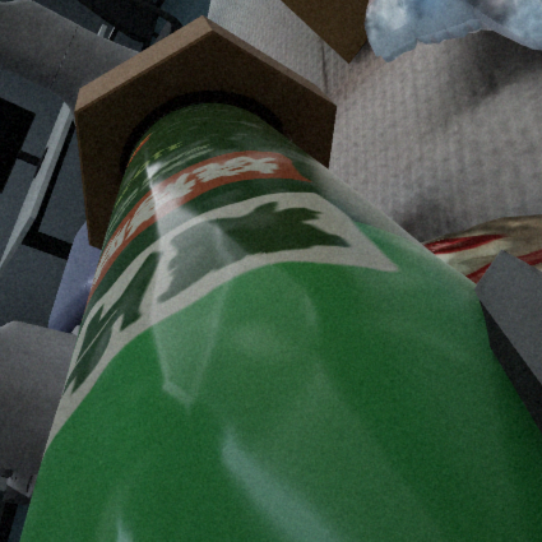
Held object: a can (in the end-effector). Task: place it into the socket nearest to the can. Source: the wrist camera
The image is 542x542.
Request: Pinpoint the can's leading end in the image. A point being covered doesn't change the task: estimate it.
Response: (210, 187)

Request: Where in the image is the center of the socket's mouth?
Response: (209, 178)

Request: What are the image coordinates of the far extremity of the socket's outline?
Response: (230, 249)

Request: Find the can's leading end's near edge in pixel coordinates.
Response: (186, 104)

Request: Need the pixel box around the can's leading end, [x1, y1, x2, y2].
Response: [124, 101, 294, 266]

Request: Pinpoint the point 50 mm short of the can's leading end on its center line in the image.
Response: (222, 227)

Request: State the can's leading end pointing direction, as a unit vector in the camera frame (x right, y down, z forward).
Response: [-0.11, -0.30, 0.95]

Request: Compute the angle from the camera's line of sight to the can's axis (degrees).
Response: 15.2°

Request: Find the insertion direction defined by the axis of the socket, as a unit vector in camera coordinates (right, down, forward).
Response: [-0.16, -0.50, 0.85]

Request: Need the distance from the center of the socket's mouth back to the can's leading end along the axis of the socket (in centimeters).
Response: 0.8 cm

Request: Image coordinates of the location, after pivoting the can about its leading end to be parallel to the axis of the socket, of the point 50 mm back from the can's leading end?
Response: (231, 257)

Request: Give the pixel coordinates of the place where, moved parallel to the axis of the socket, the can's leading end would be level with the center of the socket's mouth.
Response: (208, 178)

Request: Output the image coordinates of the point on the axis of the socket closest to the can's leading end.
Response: (212, 187)

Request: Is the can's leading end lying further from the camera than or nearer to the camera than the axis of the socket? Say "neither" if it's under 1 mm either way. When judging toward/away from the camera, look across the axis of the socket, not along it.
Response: neither

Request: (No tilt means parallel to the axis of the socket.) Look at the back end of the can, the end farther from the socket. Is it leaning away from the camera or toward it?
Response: Toward it

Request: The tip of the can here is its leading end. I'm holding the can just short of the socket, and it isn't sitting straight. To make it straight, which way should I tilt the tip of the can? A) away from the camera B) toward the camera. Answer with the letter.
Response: B
